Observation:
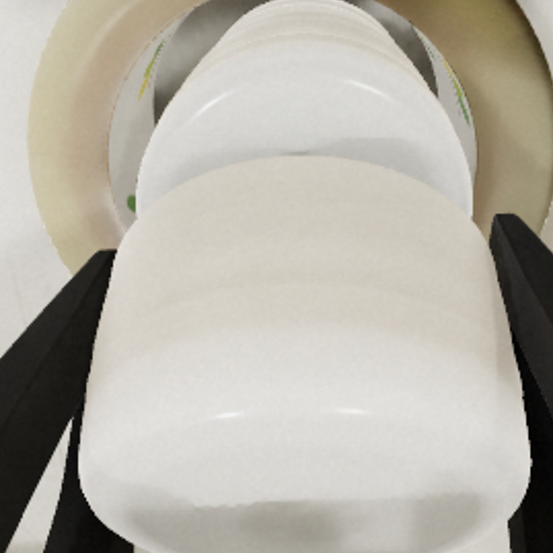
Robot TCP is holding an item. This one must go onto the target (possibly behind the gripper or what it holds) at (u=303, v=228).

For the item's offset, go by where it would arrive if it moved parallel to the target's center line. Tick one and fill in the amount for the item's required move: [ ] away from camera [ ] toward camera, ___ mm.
Toward camera, 6.8 mm
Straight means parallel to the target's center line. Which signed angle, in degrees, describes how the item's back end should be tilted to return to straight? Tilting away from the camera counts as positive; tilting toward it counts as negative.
-19°
